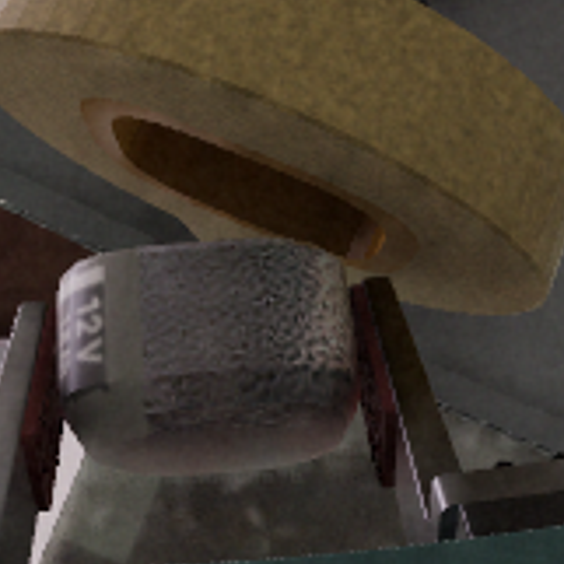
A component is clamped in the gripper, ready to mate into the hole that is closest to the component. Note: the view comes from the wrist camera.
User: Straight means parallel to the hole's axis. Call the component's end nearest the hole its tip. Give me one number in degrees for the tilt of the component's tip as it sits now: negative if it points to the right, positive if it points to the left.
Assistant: +25°
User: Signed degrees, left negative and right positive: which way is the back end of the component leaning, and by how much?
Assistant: +25°
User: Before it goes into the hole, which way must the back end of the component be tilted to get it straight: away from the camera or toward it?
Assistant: The back end must be tilted 19° away from the camera.
